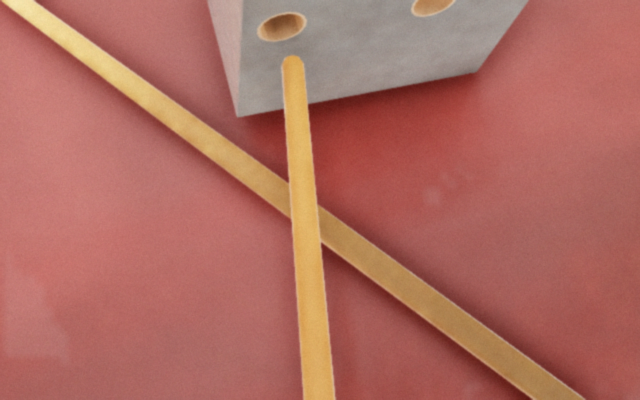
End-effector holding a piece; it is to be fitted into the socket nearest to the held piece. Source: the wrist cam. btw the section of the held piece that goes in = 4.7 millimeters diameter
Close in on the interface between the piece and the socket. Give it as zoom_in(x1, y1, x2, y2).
zoom_in(190, 0, 410, 220)
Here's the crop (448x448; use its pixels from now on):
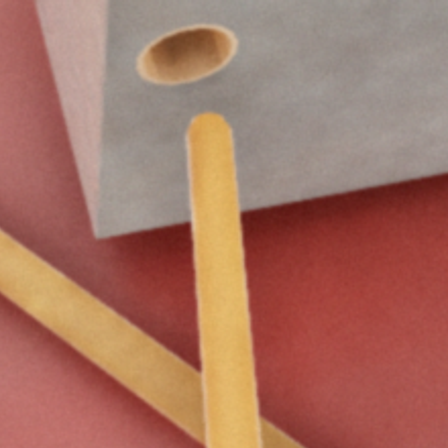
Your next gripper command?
Swing the piece's back end 10.4 deg right, pivoting on its leading end. Shift the piece 3 mm to the near side. Then guide it straight in.
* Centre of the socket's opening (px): [187, 55]
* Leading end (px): [207, 120]
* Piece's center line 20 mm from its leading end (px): [224, 320]
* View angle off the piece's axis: 62.5 deg
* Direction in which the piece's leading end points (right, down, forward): [-0.08, -0.96, 0.27]
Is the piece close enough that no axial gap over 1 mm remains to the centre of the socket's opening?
No
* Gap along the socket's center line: 5 mm
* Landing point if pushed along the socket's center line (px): [194, 72]
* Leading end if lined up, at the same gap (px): [201, 104]
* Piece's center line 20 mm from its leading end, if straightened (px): [263, 313]
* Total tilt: 10.4 deg
